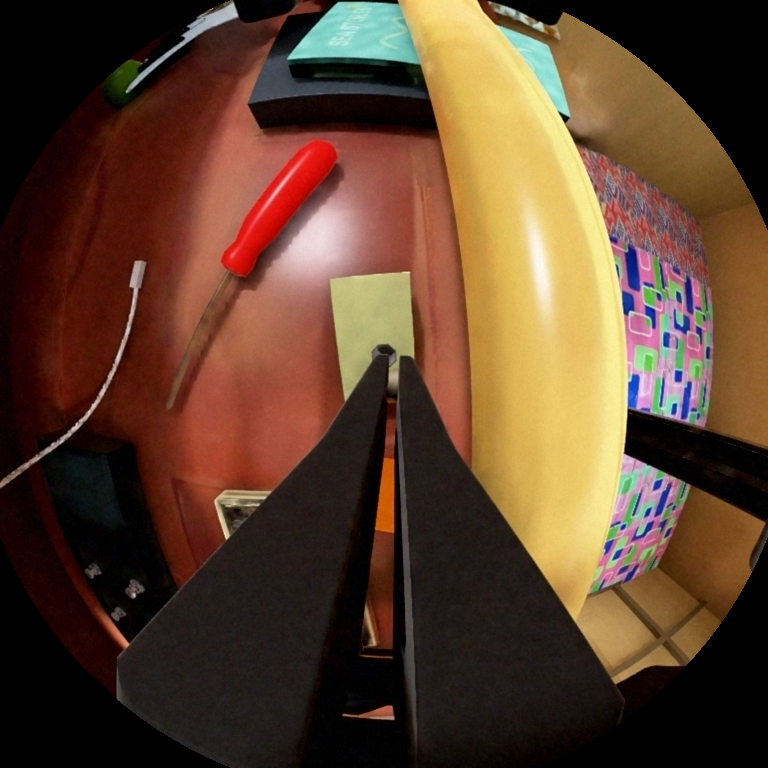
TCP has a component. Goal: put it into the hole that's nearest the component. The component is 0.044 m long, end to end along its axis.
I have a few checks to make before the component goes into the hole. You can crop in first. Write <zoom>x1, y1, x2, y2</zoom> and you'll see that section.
<zoom>330, 320, 450, 440</zoom>
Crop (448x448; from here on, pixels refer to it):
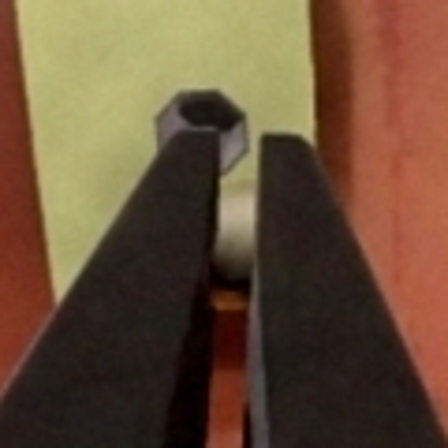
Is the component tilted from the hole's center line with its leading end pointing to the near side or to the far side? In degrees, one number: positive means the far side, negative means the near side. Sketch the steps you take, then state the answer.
If it were straight, the component would be seen about 22° from end-on
It's seen about 5° from end-on
Its back end leans 22 - 5 = 17° to the near side, so its leading end points to the far side
=> 17
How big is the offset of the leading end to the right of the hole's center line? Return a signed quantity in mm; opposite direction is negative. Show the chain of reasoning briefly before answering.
Leading end at (241, 218), hole at (201, 134)
Gap along the axis ≈ 19.0 mm
Pushed straight in, it lands at (250, 156)
Its miss has a component of 52.3 px right
Scale that way ≈ 8.8 px/mm
Offset = 52.3 / 8.8 = 5.9 mm
=> 5.9
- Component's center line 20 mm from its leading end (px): (237, 240)
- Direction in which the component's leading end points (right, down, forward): [0.05, -0.11, 0.99]
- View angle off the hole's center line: 18°
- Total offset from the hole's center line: 6.1 mm
